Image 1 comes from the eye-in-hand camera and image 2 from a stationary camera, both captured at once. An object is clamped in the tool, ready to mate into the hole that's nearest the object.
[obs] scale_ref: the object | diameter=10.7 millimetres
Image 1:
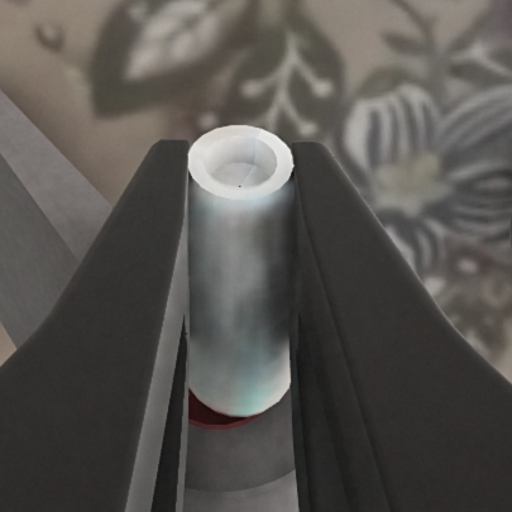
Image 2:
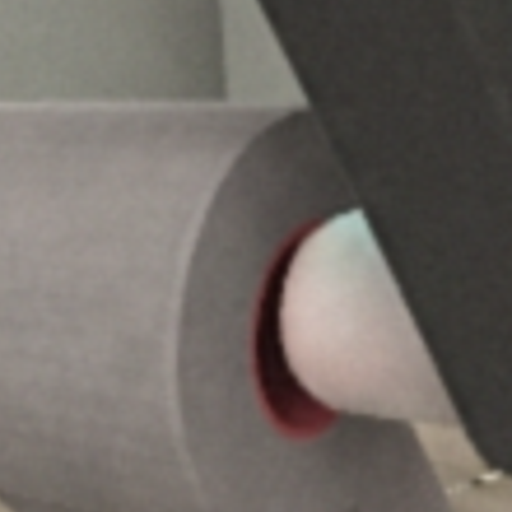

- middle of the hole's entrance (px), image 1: [216, 373]
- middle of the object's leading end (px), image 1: [237, 375]
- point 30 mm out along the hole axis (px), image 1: [214, 147]
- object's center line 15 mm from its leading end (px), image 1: [238, 268]
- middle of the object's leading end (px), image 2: [328, 308]
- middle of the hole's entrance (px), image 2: [314, 330]
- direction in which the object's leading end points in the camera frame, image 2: [-0.81, -0.18, 0.55]
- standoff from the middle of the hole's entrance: 2 mm
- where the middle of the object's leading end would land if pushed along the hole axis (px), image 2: [291, 304]
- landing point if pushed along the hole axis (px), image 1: [237, 391]
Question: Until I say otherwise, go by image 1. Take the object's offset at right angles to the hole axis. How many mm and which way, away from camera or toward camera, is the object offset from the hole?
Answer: 2 mm toward the camera.
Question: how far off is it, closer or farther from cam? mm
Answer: closer, 2 mm
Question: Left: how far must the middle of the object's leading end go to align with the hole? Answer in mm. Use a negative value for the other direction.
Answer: 2
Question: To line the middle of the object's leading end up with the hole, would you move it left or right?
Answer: left
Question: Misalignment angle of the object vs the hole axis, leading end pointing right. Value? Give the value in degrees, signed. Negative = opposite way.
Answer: 0
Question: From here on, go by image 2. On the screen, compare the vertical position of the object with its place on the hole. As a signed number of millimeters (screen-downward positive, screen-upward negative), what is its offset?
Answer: -1 mm
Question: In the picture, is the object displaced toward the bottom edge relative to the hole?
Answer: No
